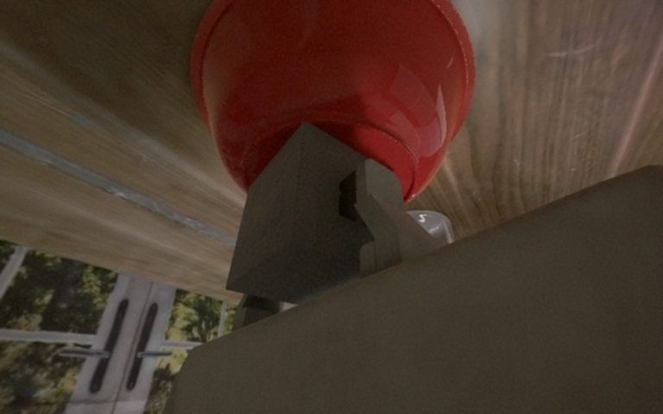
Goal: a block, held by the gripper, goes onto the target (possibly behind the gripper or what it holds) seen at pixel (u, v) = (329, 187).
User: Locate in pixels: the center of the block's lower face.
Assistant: (320, 181)
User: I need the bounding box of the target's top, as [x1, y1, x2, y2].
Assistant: [262, 138, 396, 219]
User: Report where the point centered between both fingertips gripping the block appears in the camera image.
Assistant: (317, 212)
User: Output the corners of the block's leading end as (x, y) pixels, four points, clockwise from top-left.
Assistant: (304, 119), (397, 175), (331, 221), (248, 187)
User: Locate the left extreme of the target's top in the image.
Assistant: (263, 183)
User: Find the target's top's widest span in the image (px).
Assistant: 133 px
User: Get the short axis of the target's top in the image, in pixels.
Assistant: 80 px
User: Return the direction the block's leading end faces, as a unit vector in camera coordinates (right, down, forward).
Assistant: [0.01, -0.82, 0.57]
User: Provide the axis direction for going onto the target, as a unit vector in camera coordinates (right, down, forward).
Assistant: [0.03, -0.85, 0.53]
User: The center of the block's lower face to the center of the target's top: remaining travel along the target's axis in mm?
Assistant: 2.5 mm
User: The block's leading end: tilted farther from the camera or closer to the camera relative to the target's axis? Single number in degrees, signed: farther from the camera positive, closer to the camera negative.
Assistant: 3
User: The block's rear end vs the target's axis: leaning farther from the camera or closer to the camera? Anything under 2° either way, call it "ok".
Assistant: closer
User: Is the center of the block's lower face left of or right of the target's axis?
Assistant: left
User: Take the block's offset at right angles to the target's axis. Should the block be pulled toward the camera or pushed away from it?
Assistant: pushed
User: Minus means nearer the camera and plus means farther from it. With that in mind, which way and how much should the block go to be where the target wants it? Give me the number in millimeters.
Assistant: +7.7 mm
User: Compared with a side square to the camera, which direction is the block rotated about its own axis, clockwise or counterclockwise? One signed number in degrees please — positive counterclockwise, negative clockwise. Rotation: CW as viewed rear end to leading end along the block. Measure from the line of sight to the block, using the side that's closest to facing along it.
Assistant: -34
